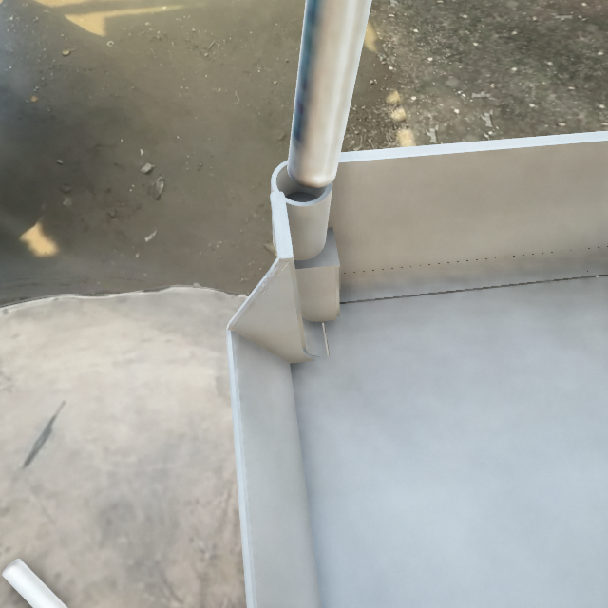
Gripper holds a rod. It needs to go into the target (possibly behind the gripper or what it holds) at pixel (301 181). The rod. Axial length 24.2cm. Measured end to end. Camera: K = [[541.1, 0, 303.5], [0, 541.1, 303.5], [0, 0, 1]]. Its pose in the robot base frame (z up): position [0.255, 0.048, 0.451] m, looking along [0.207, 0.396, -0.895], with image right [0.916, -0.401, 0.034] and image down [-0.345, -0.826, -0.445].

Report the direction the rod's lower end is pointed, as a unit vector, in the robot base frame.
[-0.14, -0.12, -0.98]

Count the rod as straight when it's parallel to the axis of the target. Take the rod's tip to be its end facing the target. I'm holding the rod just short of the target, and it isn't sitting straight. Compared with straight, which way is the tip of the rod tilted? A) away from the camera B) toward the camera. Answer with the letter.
B

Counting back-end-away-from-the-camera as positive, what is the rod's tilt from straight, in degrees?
9.6 degrees

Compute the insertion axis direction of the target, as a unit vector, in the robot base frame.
[0.00, 0.00, -1.00]

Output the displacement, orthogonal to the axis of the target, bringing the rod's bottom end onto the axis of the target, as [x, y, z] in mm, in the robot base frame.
[-2.6, 0.8, 0.0]

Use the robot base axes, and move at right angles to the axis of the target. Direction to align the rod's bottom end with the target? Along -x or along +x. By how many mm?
-x, 3 mm

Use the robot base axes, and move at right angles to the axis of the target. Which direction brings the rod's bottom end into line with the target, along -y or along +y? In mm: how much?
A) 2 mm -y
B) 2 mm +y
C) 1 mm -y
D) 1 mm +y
D

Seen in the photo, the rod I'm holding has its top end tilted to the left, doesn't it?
No

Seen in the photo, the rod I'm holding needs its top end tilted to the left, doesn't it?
Yes
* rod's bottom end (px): x=311, y=171
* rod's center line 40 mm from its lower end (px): x=333, y=36
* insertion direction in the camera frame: [-0.03, 0.45, 0.89]
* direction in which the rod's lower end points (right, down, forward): [-0.11, 0.58, 0.81]
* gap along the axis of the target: 4 mm
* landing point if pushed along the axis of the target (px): x=310, y=180
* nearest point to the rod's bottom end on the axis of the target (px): x=302, y=172
